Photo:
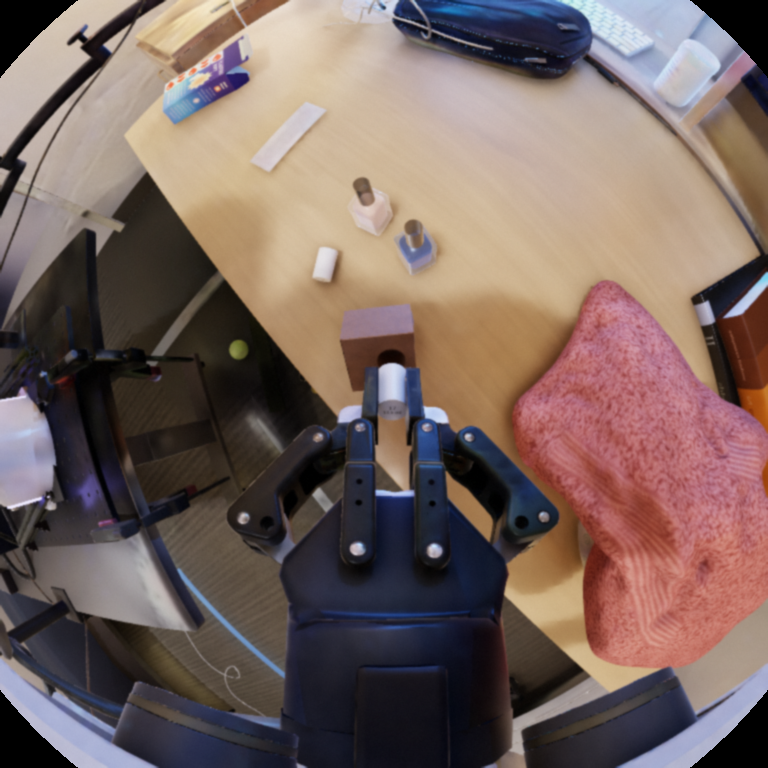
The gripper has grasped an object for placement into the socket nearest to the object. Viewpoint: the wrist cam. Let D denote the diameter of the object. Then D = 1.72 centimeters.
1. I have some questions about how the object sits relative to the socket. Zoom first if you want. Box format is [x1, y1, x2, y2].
[320, 300, 460, 440]
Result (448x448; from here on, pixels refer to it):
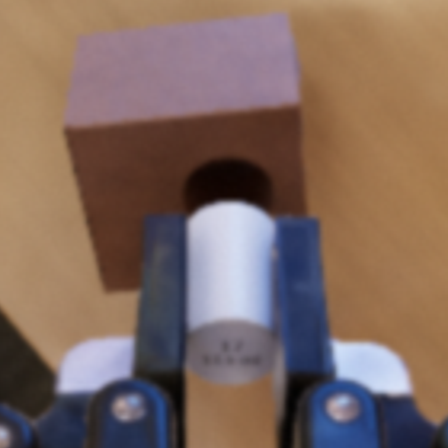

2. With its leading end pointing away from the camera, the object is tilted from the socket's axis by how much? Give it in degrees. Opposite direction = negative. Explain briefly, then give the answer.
Leading end at (230, 237)
20 mm back along its center line: (231, 320)
If it were straight, that would be at (233, 319)
The difference has a component of 1.3 px further from the camera
At about 4.17 px/mm, that's 1.3 / 4.17 = 0.3 mm
Its rear end leans asin(0.3 / 20) = 1° that way, so its leading end points nearer to the camera
=> -1

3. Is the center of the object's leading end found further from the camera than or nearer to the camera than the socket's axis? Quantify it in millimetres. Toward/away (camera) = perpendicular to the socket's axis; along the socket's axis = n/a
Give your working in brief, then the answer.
Leading end at (230, 237), socket at (228, 194)
Gap along the axis ≈ 19.3 mm
Pushed straight in, it lands at (227, 170)
Its miss has a component of 24.2 px nearer to the camera
Scale that way ≈ 4.0 px/mm
Offset = 24.2 / 4.0 = 6.0 mm
=> 6.0 mm nearer
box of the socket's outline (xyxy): [182, 158, 274, 229]
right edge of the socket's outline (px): (274, 192)
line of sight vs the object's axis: 43°
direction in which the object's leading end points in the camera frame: [0.01, -0.70, 0.71]
